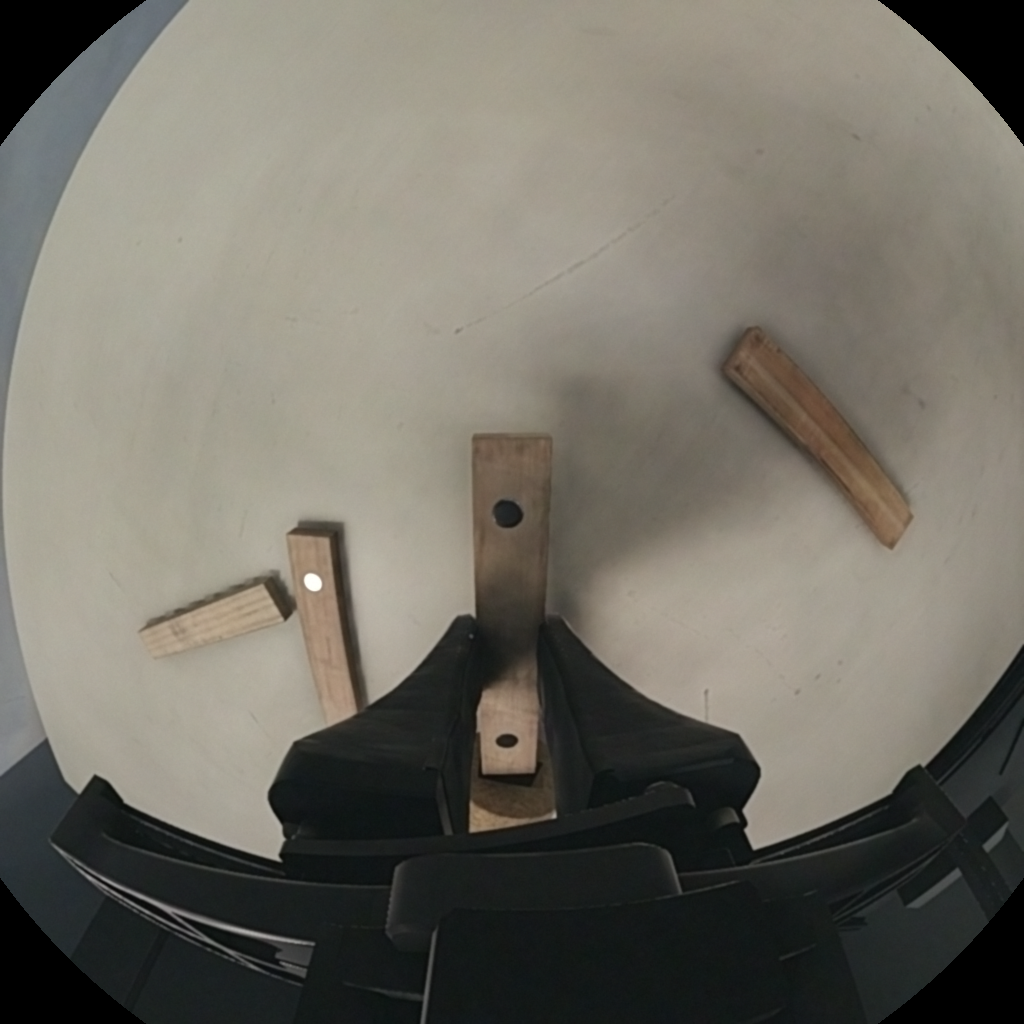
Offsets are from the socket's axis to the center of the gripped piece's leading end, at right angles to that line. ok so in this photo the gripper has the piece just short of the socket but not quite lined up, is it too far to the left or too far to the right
too far to the left
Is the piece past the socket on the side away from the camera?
No
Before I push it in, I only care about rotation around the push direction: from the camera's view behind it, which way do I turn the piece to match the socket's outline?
Clockwise
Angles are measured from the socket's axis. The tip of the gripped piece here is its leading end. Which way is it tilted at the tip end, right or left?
right
